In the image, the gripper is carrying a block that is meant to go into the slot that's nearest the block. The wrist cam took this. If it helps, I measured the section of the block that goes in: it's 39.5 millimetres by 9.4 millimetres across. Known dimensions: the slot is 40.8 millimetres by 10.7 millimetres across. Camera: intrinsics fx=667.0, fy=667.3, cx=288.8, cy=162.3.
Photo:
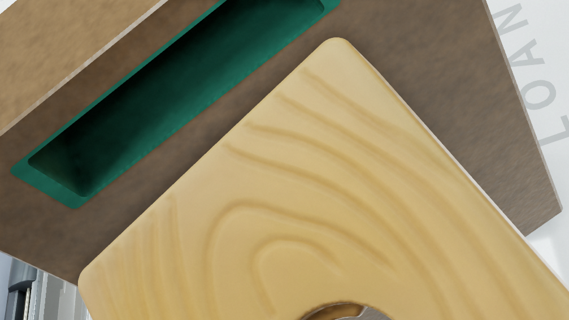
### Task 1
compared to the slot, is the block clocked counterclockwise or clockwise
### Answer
counterclockwise
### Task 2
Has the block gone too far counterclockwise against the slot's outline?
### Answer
Yes
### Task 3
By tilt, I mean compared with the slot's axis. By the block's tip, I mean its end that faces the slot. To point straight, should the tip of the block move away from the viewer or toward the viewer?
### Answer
away
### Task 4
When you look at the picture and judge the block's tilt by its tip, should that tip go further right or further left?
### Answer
The tip should go further right.
